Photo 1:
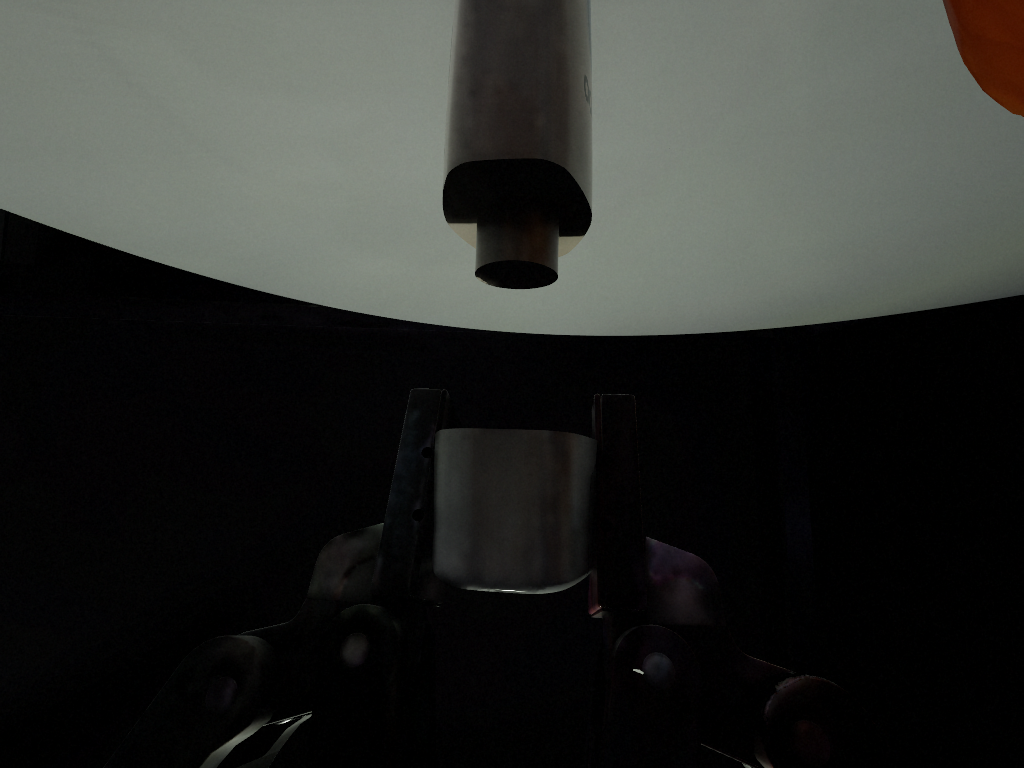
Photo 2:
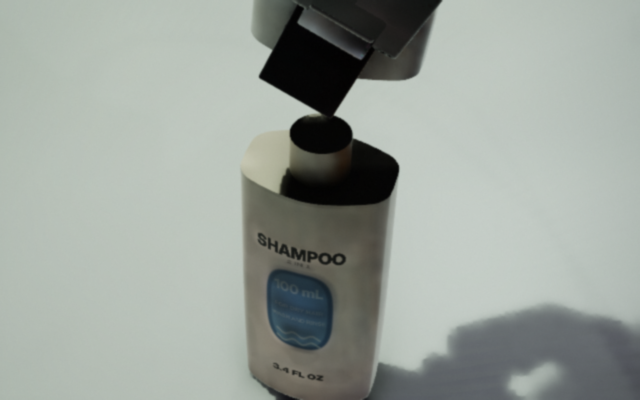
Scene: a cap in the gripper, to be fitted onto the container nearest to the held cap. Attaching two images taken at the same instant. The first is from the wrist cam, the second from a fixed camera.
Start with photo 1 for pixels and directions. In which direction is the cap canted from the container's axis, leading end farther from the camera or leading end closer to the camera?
farther
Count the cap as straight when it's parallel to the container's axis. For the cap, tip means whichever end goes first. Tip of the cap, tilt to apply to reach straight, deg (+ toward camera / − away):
6.2°
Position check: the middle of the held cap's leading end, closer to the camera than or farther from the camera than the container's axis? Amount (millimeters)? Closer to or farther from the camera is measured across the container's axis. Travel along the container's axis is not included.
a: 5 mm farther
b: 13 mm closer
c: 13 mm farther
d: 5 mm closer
d
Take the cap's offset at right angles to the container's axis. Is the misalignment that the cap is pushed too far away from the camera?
No
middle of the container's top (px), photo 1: [516, 276]
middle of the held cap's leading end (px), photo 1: [519, 441]
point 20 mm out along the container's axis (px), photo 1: [513, 368]
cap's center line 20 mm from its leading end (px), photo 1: [516, 547]
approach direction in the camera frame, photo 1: [0.03, -0.99, 0.10]
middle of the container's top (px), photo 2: [321, 133]
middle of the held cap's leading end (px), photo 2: [339, 37]
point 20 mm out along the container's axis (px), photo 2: [322, 76]
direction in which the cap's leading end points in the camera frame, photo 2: [-0.12, 0.69, 0.71]
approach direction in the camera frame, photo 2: [-0.02, 0.72, 0.69]
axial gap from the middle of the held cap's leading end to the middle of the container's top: 35 mm
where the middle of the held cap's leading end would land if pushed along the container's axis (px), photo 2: [335, 140]
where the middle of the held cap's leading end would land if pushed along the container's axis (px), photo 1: [523, 268]
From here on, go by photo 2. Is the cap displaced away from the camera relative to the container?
No
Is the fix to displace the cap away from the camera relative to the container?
Yes
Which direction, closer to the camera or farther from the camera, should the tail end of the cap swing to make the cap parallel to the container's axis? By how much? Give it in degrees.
farther, 2.0 deg
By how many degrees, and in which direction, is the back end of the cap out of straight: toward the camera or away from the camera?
2.0°, toward the camera
